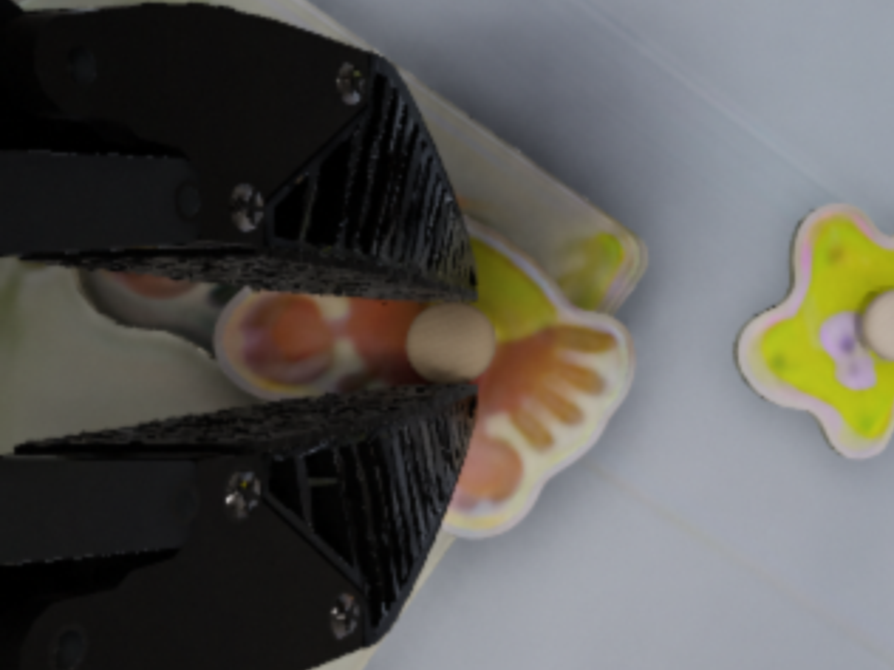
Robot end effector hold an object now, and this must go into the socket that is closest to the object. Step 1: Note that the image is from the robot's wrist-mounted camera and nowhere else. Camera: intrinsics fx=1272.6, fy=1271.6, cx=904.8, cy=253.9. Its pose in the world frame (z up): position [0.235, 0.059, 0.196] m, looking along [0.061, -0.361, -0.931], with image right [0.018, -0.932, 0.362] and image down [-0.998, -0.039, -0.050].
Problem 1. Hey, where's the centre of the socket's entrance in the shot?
(305, 269)
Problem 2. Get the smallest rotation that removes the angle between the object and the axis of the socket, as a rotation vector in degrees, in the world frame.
[0, 0, 0]
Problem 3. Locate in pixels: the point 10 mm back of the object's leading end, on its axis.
(436, 350)
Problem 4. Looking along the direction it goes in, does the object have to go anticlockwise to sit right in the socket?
Yes
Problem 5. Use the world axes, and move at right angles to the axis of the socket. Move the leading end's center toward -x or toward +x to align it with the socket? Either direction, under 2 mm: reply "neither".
+x
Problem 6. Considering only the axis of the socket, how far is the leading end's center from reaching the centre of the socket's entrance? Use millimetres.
Can't tell exactly from nearly end-on: probably 0 to 7 mm. A look from the side would settle it.
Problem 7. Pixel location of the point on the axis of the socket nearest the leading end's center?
(304, 269)
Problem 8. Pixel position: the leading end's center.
(435, 349)
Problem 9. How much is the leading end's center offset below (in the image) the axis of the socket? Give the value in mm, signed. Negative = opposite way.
12.8
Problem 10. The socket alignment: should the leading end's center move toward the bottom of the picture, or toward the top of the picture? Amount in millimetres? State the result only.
12.8 mm up
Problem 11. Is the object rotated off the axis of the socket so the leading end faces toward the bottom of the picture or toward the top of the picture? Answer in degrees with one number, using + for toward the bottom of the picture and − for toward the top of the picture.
0
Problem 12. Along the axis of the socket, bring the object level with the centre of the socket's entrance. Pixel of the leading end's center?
(434, 349)
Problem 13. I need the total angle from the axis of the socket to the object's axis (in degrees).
0
